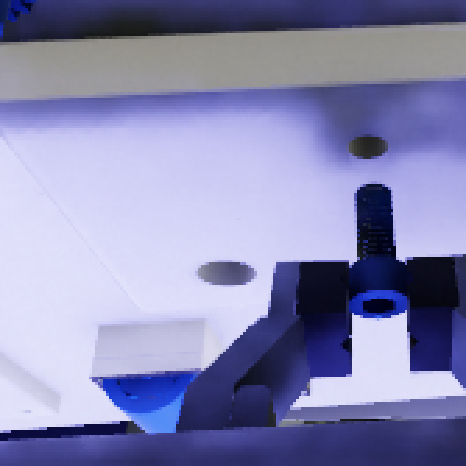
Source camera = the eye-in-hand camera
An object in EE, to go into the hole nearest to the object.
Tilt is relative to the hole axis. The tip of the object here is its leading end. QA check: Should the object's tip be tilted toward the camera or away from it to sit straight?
The tip should be tilted 4° toward the camera.

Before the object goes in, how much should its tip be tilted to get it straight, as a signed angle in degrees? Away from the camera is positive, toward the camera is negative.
-4°

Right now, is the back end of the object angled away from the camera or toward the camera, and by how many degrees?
Toward the camera, 4 degrees

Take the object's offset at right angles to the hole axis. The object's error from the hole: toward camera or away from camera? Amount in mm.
Away from camera, 4.4 mm.

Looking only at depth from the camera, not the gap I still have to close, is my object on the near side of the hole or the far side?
It's on the far side.

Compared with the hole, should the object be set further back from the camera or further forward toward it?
Further forward
